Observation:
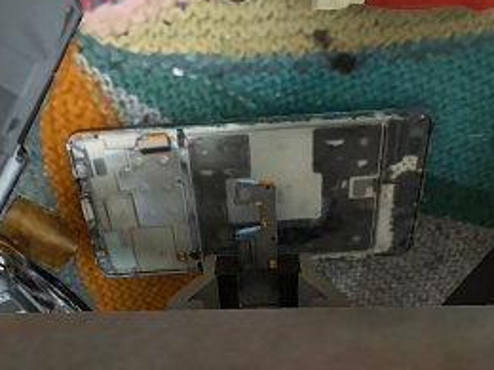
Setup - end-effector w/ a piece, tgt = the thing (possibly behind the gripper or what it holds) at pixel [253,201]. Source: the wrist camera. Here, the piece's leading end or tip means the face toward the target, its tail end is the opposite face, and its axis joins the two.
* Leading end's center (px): (257, 247)
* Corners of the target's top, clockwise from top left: (60, 132), (438, 108), (412, 259), (100, 278)
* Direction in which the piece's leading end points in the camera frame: [0.03, -0.52, 0.86]
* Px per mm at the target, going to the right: 2.2
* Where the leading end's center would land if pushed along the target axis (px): (255, 225)
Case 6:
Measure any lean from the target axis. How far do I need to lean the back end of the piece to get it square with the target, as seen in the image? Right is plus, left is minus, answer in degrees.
3°
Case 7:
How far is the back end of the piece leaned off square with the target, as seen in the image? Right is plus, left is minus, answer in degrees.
-3°
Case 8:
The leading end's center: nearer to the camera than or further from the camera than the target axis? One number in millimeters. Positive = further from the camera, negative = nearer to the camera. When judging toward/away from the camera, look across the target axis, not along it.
13
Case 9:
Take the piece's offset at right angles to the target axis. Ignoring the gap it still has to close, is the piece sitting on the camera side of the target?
No
